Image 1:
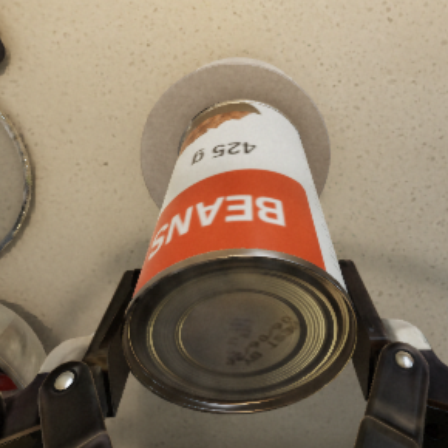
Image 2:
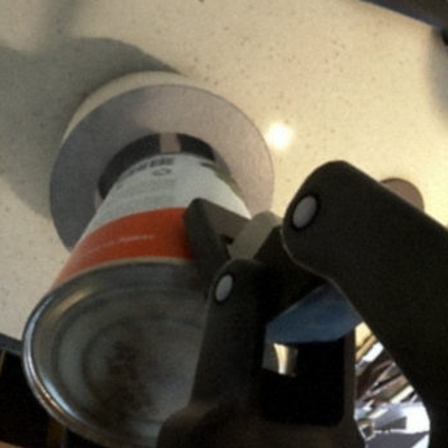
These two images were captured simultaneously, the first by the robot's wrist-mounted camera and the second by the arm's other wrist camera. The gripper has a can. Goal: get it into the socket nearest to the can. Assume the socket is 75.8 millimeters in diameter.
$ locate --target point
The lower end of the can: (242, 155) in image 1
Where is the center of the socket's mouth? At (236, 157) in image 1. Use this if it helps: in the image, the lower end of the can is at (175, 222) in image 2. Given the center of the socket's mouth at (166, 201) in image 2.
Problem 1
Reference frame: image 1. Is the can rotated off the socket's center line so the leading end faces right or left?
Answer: left

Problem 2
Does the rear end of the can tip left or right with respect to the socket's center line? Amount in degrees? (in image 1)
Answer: 2° right

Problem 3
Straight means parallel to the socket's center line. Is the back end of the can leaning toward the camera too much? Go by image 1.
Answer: No

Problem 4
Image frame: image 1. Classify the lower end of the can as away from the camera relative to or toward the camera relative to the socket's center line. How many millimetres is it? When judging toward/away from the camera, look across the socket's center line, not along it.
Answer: 6 mm toward

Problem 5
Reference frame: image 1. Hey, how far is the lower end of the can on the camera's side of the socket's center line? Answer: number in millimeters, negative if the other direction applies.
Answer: 6
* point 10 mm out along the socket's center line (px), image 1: (235, 163)
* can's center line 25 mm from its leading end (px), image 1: (242, 179)
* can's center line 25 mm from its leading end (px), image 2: (173, 243)
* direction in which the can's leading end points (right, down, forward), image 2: [0.06, -0.24, 0.97]
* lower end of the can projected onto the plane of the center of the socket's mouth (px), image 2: (171, 212)
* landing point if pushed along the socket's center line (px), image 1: (242, 149)

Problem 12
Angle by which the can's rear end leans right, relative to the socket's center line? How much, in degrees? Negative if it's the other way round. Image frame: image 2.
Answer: -9

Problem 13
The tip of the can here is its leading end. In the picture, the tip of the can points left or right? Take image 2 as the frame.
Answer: right
